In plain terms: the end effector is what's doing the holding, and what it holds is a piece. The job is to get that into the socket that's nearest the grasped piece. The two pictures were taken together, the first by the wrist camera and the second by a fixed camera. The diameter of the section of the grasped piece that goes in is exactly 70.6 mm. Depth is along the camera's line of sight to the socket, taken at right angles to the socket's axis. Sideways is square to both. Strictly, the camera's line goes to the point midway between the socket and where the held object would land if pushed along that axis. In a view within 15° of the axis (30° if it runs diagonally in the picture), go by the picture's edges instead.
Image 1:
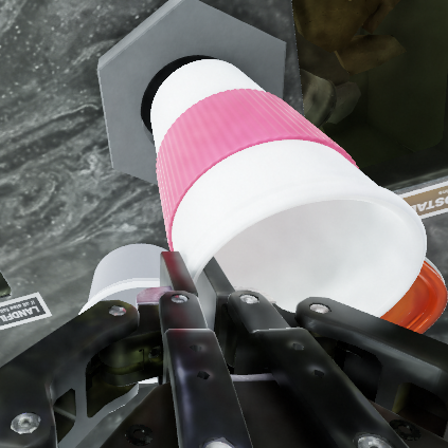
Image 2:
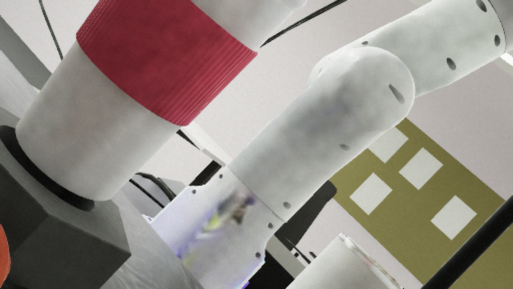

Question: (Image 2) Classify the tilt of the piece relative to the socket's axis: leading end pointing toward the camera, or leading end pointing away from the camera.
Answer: Away
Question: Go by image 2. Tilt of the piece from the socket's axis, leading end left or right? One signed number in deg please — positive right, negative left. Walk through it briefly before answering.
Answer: Leading end at (64, 162)
50 mm back along its center line: (118, 97)
If it were straight, that would be at (124, 99)
The difference has a component of 5.9 px left
At about 1.78 px/mm, that's 5.9 / 1.78 = 3.3 mm
Its tail end leans asin(3.3 / 50) = 4° that way, so its leading end points right
Answer: 4
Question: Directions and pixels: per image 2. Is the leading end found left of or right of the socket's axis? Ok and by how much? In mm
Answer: Right, 4.4 mm
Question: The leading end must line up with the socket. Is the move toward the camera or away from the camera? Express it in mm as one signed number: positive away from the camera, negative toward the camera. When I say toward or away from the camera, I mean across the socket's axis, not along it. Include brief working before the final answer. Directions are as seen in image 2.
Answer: Image 2: leading end at (64, 162), socket at (48, 168)
Image 1: leading end at (200, 110), socket at (192, 110)
Let g be the gap along the axis, d the offset away from image 2's camera, and s the offset to the right in image 2
s ≈ 4.4 mm
In image 2 it looks 8.7 mm out along the axis: 0.97 g + 0.24 d = 8.7
In image 1 it looks 2.6 mm out along the axis: 0.33 g - 0.88 d - 0.35 s = 2.6
Solving: g = 9.3 mm, d = -1.2 mm
Answer: 1.2
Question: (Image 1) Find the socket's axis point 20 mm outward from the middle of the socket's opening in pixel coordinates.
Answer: (197, 119)
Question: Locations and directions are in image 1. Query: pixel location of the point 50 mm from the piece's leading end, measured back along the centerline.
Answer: (221, 146)
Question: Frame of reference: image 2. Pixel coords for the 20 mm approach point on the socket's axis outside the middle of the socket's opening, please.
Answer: (72, 143)
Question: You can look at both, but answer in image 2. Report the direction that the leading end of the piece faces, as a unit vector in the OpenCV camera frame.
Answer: [-0.66, 0.74, 0.16]
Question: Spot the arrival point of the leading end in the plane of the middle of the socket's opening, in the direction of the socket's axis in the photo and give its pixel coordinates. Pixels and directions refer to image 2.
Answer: (53, 173)
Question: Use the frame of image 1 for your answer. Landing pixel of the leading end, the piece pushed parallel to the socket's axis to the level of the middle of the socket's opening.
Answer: (198, 106)
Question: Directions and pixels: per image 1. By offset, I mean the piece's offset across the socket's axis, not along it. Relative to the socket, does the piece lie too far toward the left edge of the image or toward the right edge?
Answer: It lies too far toward the right edge.
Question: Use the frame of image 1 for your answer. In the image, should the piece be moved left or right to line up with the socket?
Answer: Left
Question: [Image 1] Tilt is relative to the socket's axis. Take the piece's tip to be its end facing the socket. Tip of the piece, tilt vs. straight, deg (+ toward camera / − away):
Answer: 9°
